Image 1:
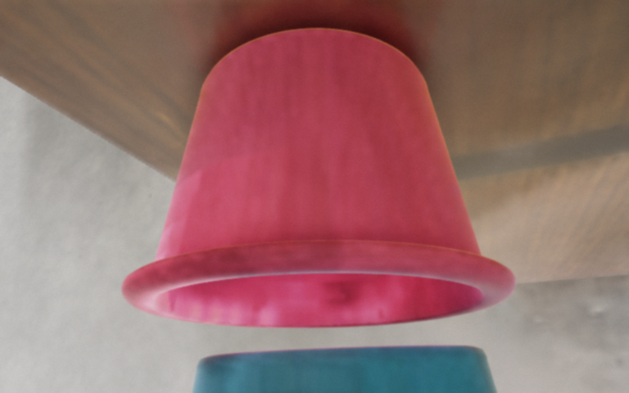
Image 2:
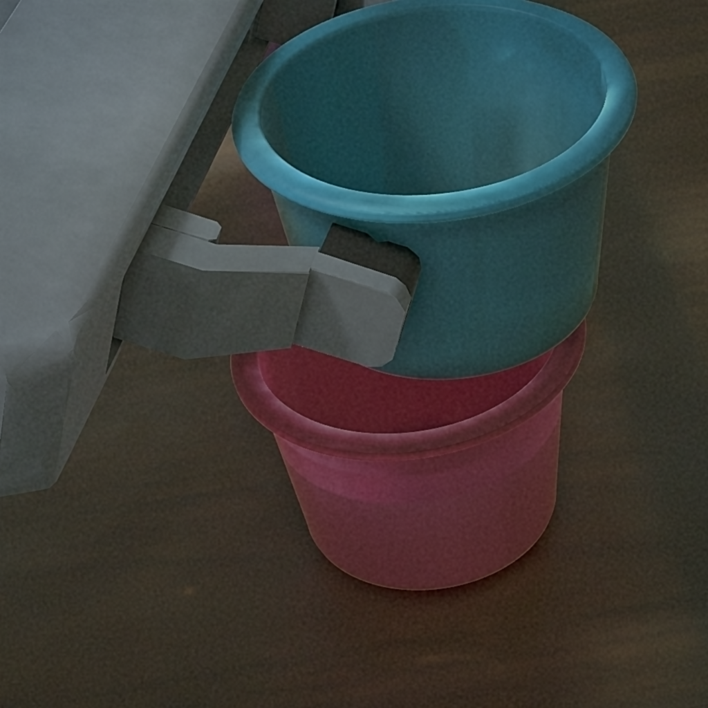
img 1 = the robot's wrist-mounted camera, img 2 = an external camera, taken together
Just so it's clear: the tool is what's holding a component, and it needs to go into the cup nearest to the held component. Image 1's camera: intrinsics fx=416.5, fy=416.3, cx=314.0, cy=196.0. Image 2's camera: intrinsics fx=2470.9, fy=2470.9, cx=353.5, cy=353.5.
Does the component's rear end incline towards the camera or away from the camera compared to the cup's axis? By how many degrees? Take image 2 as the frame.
Away, 0.6 degrees
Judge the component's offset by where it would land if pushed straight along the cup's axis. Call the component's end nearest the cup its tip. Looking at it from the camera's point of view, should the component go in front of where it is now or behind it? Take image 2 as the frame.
front
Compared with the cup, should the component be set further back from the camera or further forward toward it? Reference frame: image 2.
Further forward
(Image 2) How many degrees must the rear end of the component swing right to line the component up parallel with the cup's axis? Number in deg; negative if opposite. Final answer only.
-1.2
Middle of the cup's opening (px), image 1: (318, 309)
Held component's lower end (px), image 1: (339, 353)
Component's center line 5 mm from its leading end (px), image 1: (340, 379)
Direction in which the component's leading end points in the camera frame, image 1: [-0.03, -0.92, 0.38]
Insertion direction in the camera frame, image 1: [-0.02, -0.92, 0.40]
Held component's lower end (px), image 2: (453, 292)
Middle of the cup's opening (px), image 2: (406, 332)
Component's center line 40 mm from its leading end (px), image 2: (434, 120)
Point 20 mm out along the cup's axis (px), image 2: (394, 251)
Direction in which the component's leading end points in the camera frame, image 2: [0.11, 0.78, 0.61]
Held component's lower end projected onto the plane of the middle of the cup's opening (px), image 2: (456, 322)
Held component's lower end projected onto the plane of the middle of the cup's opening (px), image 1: (337, 315)
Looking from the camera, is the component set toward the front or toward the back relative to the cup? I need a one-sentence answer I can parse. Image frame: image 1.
It is set toward the back.
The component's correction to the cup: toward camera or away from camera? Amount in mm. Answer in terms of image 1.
Toward camera, 10 mm.
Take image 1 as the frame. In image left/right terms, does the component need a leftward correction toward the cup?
Yes
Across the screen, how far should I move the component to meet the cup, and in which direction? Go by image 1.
4 mm to the left
